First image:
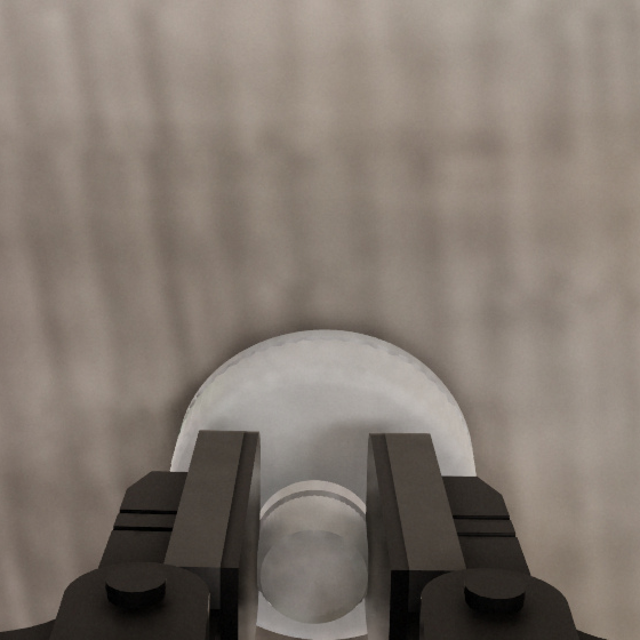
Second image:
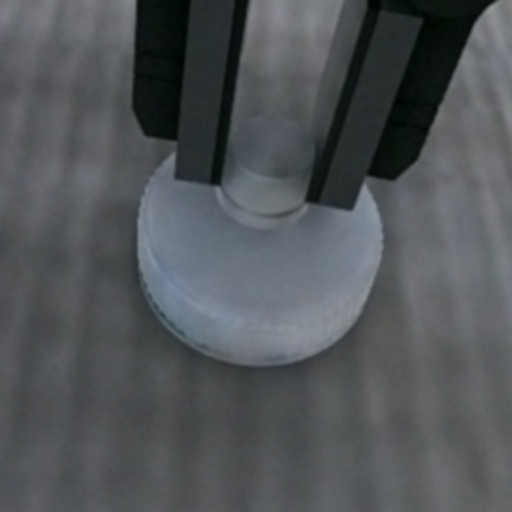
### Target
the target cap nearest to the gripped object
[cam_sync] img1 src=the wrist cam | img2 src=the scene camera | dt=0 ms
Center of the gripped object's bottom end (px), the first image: [314, 533]
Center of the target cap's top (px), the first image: [321, 512]
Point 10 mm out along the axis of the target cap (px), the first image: [318, 554]
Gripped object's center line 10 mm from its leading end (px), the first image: [313, 576]
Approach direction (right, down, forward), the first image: [0.05, -0.32, 0.94]
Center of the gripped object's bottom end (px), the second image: [263, 191]
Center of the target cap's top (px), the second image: [263, 214]
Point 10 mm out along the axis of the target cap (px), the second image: [270, 174]
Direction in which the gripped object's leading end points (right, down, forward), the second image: [-0.13, 0.66, 0.74]
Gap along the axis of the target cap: 5.5 mm
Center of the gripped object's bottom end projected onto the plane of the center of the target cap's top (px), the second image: [259, 213]
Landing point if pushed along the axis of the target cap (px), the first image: [315, 511]

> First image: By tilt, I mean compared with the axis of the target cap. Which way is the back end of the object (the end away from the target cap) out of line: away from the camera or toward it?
Toward it

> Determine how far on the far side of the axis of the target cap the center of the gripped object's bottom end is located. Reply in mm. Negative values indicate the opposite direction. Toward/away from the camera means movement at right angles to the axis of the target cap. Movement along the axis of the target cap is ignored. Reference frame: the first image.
-0.1

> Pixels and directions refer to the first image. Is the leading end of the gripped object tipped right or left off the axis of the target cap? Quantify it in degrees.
1 degree left
